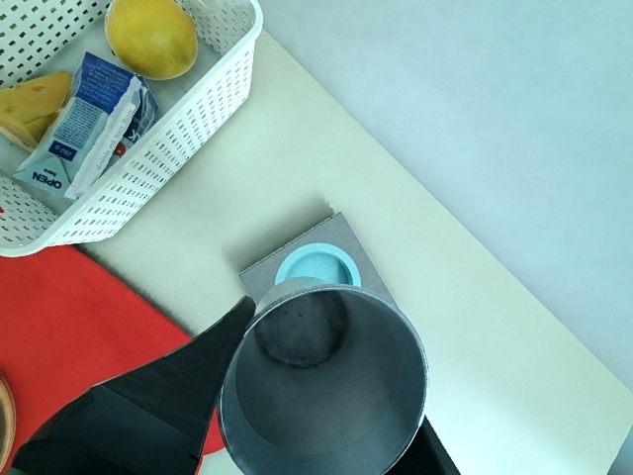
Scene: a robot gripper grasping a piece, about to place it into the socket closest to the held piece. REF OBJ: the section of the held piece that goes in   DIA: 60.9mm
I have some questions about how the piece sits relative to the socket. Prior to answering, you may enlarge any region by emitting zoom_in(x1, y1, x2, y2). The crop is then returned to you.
zoom_in(180, 210, 380, 410)
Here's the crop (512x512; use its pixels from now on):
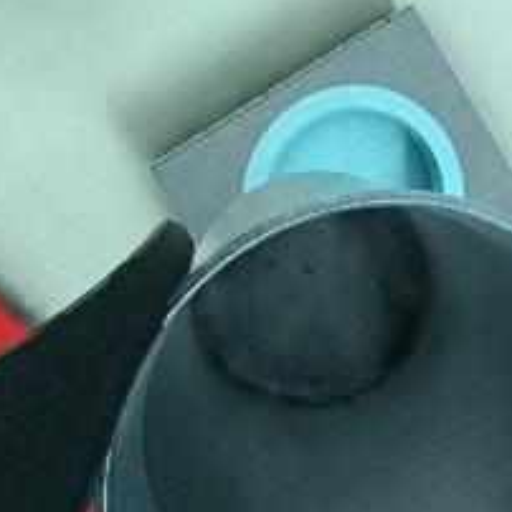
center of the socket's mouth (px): [356, 198]
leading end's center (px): [312, 289]
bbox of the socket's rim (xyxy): [264, 106, 444, 291]
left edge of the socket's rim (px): [264, 201]
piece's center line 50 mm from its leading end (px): [349, 378]
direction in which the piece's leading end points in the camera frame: [-0.18, -0.02, 0.98]
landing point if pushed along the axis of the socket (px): [278, 231]

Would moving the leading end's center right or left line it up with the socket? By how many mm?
right, 28.0 mm

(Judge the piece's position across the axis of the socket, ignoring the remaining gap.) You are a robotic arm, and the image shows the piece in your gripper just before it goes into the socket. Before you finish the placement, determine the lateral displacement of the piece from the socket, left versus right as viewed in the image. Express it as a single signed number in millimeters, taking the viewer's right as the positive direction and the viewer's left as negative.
-28.0 mm

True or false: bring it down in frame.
False

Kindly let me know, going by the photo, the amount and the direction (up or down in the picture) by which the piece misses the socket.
Down, 10.7 mm

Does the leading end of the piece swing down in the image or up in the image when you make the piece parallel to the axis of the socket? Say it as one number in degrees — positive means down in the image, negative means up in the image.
+3

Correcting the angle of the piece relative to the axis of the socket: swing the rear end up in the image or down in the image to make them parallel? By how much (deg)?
up, 3°
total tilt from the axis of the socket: 3°
